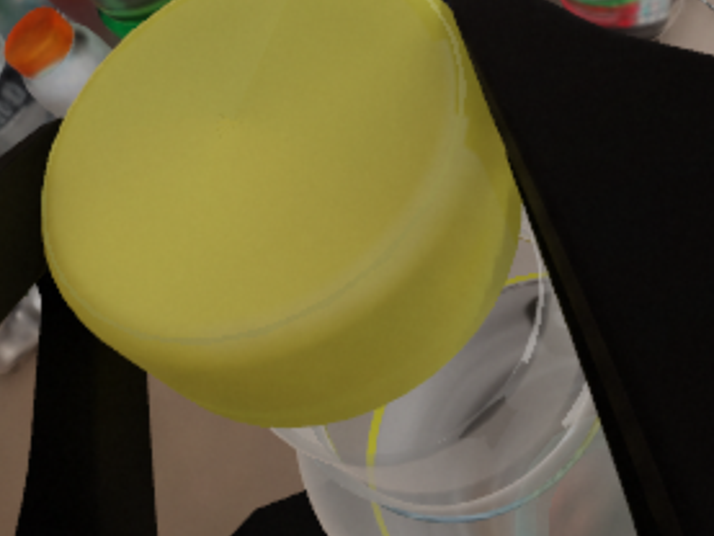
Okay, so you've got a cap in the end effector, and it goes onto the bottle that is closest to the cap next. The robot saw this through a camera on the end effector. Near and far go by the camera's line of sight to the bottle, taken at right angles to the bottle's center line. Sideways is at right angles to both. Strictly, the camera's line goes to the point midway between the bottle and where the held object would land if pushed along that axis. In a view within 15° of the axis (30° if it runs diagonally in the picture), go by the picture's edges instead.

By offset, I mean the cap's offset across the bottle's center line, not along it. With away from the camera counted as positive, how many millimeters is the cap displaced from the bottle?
4.1 mm

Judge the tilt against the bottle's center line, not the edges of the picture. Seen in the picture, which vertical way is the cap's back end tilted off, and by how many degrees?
Up, 6°

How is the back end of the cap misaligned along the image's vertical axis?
Tilted up

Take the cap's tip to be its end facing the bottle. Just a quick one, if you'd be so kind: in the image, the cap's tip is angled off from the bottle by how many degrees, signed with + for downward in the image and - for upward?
+6°

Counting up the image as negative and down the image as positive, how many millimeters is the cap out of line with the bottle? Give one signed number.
-0.8 mm

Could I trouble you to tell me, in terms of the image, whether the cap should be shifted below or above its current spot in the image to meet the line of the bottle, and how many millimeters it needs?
Below, 0.8 mm
